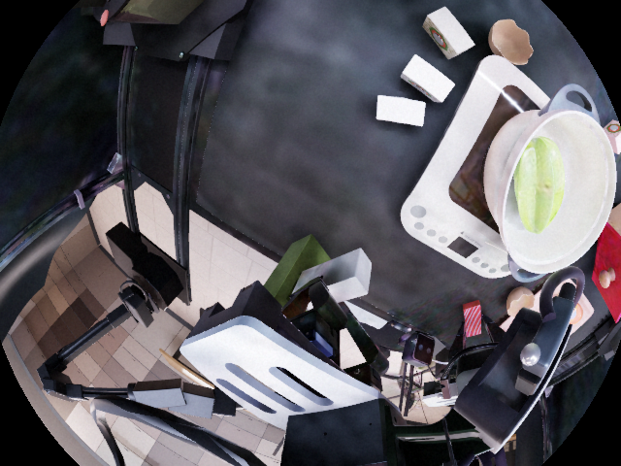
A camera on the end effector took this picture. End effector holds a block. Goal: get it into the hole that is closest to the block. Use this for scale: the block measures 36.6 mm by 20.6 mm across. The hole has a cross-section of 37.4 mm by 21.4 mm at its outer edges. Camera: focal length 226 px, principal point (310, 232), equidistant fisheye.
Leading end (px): (302, 290)
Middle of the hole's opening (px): (300, 292)
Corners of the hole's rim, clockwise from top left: (300, 272), (313, 286), (300, 314), (286, 298)
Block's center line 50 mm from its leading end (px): (345, 276)
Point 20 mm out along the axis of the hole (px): (316, 287)
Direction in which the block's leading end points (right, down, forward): [-0.75, 0.39, 0.53]
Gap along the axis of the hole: 0.10 cm
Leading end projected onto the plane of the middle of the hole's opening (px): (301, 291)
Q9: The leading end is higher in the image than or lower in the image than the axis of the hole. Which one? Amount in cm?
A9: Higher, 0.09 cm
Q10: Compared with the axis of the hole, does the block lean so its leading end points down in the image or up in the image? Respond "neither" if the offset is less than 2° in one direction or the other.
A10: neither
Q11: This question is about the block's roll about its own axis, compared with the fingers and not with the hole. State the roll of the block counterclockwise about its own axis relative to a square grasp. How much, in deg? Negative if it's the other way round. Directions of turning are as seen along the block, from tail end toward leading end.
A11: 1.7
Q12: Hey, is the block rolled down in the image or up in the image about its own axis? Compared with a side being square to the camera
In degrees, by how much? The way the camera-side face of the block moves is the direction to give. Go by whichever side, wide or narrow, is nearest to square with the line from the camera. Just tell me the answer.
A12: Down, 36.0°
